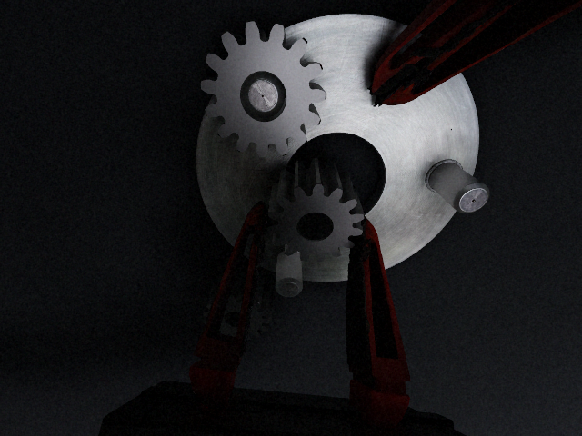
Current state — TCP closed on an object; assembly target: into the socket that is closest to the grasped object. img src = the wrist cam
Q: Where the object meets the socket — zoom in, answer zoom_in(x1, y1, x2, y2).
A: zoom_in(160, 80, 440, 360)
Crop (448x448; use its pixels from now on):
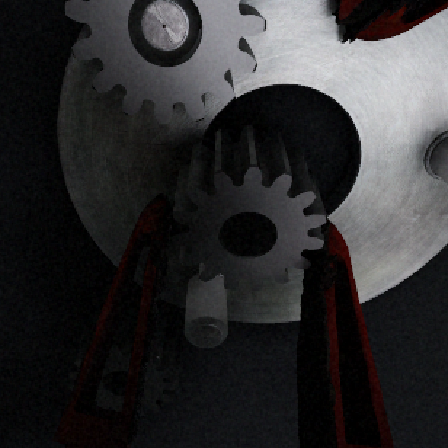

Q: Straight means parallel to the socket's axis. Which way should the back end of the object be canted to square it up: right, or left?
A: It should be canted right.

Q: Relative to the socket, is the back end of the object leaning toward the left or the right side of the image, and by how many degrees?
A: Toward the left side, 2 degrees

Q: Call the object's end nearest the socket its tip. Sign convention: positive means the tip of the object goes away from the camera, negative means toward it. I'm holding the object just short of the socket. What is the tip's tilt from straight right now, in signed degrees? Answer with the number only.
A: -3

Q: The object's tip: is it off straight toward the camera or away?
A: Toward, by 3°.

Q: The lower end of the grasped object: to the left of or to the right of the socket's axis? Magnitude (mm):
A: 12 mm left

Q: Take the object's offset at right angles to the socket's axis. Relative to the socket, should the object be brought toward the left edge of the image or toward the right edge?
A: It should be brought toward the right edge.

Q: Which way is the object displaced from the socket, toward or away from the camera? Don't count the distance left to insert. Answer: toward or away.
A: away

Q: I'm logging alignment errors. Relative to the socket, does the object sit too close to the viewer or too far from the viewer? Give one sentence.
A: It sits too far from the viewer.

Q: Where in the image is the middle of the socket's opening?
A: [278, 167]

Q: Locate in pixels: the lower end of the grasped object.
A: [244, 187]

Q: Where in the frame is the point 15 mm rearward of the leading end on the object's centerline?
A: [246, 214]

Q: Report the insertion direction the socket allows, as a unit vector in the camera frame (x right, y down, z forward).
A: [0.01, -0.53, 0.85]

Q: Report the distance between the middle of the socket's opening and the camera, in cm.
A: 13.5 cm

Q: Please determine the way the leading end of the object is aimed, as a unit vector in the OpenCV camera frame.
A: [0.03, -0.58, 0.81]

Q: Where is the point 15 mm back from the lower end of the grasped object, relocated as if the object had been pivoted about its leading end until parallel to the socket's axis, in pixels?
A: [247, 211]

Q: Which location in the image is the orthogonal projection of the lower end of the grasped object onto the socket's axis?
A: [279, 171]

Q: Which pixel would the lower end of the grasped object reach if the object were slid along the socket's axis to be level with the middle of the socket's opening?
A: [243, 183]

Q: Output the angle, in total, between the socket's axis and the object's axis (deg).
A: 4
